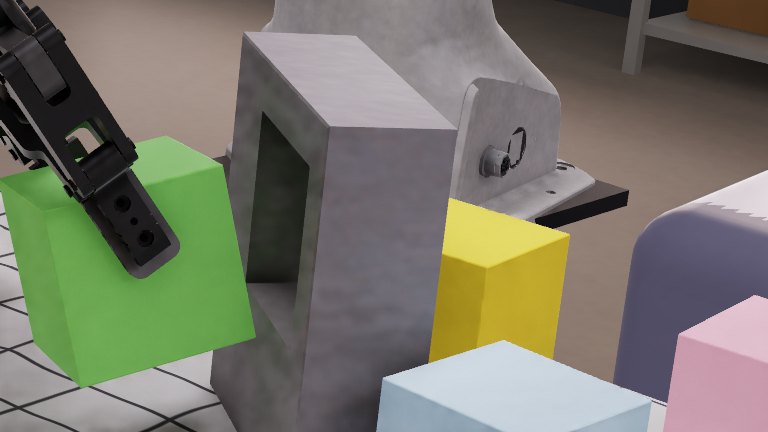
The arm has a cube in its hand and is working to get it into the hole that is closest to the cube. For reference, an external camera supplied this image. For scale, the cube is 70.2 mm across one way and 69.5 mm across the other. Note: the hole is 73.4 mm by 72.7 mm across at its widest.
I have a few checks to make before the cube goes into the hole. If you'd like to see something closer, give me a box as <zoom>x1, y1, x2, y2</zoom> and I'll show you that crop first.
<zoom>0, 0, 430, 430</zoom>
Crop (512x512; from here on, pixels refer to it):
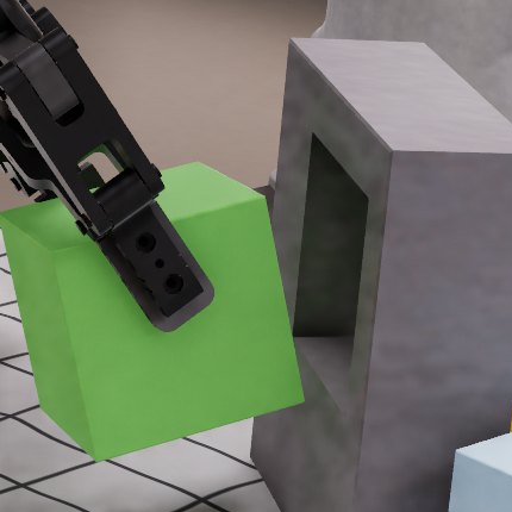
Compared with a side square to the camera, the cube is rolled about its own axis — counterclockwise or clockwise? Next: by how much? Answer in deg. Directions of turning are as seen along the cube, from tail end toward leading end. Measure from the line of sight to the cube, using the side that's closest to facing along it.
16° clockwise
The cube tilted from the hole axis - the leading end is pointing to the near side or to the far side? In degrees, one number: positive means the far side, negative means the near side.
2
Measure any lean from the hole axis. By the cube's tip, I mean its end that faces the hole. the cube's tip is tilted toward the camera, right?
no
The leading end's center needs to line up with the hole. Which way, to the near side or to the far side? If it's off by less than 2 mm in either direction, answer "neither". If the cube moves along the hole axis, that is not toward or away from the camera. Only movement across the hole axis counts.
Near side
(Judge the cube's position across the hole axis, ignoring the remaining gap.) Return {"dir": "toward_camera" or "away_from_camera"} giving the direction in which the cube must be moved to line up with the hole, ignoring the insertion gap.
{"dir": "toward_camera"}
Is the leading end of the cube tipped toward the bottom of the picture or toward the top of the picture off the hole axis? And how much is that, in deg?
15° up
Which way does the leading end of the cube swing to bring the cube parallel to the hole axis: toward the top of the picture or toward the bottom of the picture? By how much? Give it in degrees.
15° down
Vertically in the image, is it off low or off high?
Low
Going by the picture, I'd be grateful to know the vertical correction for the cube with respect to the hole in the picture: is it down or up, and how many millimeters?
Up, 2.7 mm
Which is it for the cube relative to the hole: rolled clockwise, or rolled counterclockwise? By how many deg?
7° counterclockwise
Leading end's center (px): (250,278)
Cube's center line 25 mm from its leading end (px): (179,298)
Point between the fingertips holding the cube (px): (154,290)
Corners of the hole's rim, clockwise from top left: (312,131), (368,198), (345,418), (292,336)
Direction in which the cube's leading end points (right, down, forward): [0.91, -0.25, 0.33]
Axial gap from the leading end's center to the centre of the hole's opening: 2.08 cm
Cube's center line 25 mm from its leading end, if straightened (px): (175,277)
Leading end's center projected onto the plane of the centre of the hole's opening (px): (312,279)
